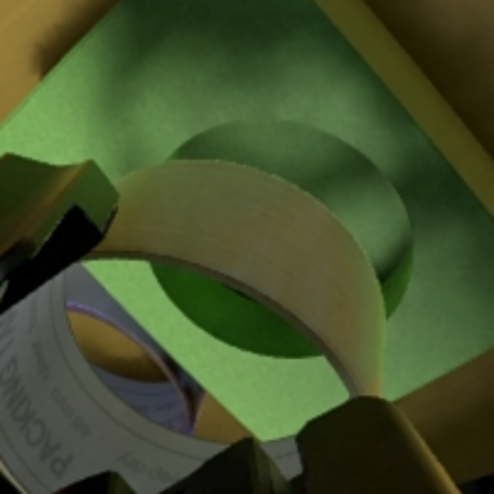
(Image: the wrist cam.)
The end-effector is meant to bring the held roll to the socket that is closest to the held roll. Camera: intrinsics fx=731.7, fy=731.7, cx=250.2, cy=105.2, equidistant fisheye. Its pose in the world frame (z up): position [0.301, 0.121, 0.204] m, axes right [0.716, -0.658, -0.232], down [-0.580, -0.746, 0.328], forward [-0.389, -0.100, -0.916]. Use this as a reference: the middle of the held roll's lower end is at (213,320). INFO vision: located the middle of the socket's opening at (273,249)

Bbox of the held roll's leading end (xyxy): [56, 159, 384, 449]
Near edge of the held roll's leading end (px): (275,175)
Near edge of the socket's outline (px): (326,131)
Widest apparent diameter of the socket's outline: 276 px
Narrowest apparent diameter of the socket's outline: 233 px
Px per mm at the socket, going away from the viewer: 2.9
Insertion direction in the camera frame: [0.23, -0.33, 0.92]
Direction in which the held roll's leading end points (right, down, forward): [0.19, -0.25, 0.95]
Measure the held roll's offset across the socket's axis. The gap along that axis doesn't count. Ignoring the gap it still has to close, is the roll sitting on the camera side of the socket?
Yes
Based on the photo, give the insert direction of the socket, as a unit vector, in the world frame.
[0.00, 0.00, -1.00]
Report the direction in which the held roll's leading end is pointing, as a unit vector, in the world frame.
[-0.09, -0.04, -1.00]
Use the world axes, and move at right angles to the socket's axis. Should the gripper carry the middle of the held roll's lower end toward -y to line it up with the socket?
Yes
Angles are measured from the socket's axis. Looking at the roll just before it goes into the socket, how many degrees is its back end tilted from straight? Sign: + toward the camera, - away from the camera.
+5.5°
